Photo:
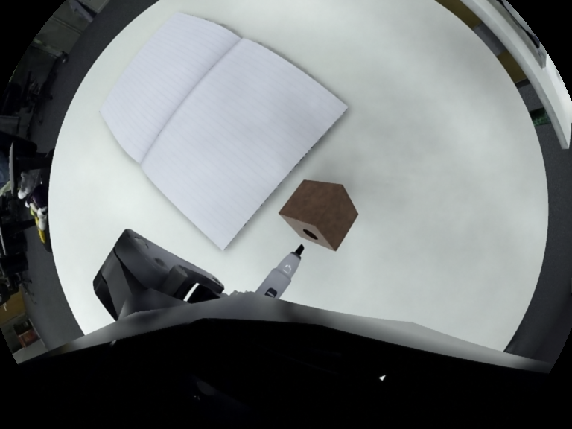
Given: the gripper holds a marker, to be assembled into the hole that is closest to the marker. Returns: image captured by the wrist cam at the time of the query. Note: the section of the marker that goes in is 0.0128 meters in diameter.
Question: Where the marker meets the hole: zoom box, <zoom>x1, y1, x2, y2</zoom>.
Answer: <zoom>240, 200, 350, 310</zoom>
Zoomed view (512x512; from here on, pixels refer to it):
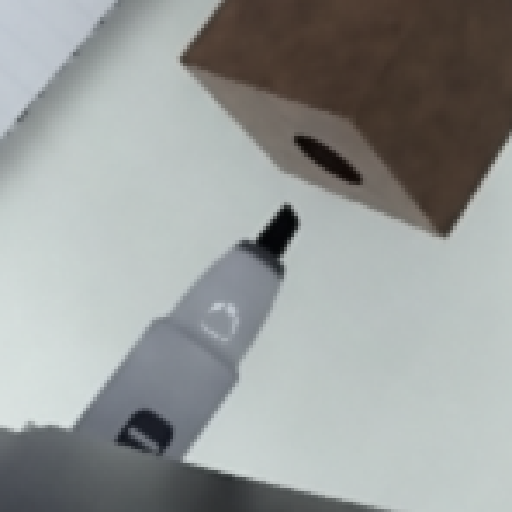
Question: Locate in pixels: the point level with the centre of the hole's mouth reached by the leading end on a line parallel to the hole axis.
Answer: (331, 157)
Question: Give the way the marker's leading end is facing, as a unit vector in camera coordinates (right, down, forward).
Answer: [0.58, -0.74, 0.34]
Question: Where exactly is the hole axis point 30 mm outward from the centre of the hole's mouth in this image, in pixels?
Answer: (224, 308)
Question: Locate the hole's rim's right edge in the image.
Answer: (362, 183)
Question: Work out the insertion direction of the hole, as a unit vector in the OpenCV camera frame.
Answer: [0.58, -0.78, 0.25]
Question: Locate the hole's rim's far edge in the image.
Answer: (322, 167)
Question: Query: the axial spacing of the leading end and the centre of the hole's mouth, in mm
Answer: 11.1
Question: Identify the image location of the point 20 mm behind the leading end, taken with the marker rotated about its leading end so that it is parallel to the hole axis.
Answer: (222, 313)
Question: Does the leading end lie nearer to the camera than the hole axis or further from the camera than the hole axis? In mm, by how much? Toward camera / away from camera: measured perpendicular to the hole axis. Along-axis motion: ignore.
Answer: Hard to tell from this view: probably between 5.0 mm nearer and 5.0 mm further. I'd look again from closer, or from another side.
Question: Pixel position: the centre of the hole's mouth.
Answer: (327, 159)
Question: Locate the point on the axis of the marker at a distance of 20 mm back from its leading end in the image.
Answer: (222, 312)
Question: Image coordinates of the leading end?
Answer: (294, 211)
